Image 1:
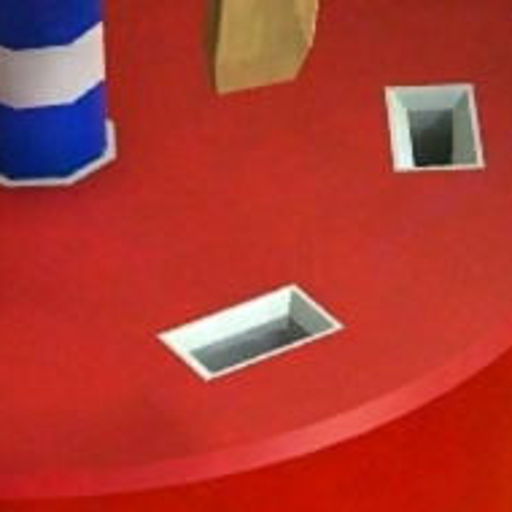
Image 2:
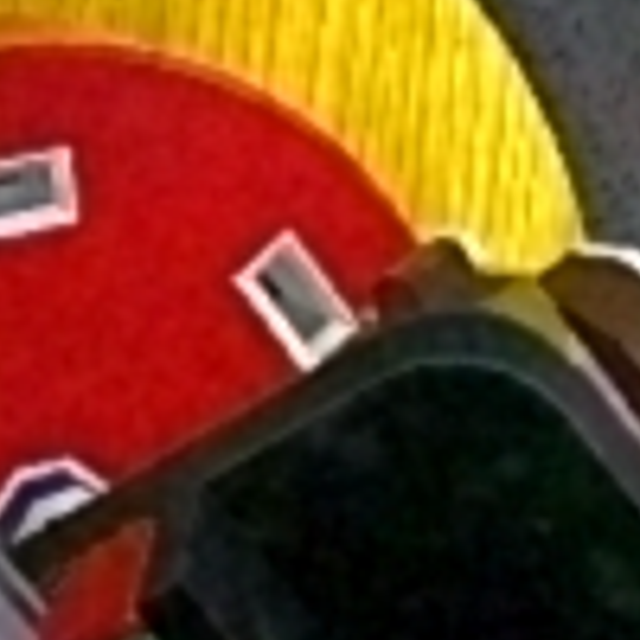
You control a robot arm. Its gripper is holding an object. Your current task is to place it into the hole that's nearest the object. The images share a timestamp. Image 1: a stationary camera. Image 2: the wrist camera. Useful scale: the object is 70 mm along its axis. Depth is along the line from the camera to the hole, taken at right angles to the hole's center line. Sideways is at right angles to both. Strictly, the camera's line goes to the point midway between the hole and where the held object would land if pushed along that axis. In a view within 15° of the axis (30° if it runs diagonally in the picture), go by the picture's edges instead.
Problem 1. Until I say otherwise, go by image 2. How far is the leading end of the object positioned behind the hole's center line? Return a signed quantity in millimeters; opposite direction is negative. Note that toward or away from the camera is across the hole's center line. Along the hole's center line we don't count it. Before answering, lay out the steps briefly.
Image 2: leading end at (376, 344), hole at (297, 302)
Image 1: leading end at (252, 84), hole at (250, 331)
Let g be the gap along the axis, d the offset away from image 2's camera, and s the offset downward in image 2
s ≈ -0.2 mm
In image 2 it looks 9.2 mm out along the axis: 0.4 g + 0.92 d = 9.2
In image 1 it looks 20.6 mm out along the axis: 0.82 g - 0.46 d + 0.34 s = 20.6
Solving: g = 24.8 mm, d = -0.8 mm
=> -0.8
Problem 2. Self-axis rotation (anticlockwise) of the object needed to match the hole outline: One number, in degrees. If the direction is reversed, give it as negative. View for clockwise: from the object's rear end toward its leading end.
7
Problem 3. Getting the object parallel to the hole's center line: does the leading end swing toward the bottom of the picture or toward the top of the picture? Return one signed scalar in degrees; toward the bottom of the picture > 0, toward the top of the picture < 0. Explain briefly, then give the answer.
Leading end at (376, 344)
50 mm back along its center line: (616, 397)
If it were straight, that would be at (599, 471)
The difference has a component of 72.6 px toward the top of the picture
At about 12.16 px/mm, that's 72.6 / 12.16 = 6.0 mm
Its rear end leans asin(6.0 / 50) = 7° that way, so its leading end points toward the bottom of the picture
=> -7
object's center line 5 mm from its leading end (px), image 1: (258, 35)
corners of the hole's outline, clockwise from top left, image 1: (174, 337), (290, 293), (327, 325), (210, 370)
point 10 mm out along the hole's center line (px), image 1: (248, 235)
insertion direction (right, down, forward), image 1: [0.04, 0.80, 0.60]
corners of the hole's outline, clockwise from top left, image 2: (248, 279), (286, 244), (346, 324), (308, 359)
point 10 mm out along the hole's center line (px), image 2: (329, 320)
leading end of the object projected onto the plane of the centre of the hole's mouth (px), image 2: (293, 298)
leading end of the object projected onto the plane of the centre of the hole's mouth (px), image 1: (257, 328)
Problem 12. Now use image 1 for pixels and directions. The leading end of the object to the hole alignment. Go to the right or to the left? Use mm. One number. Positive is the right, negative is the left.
-0.6
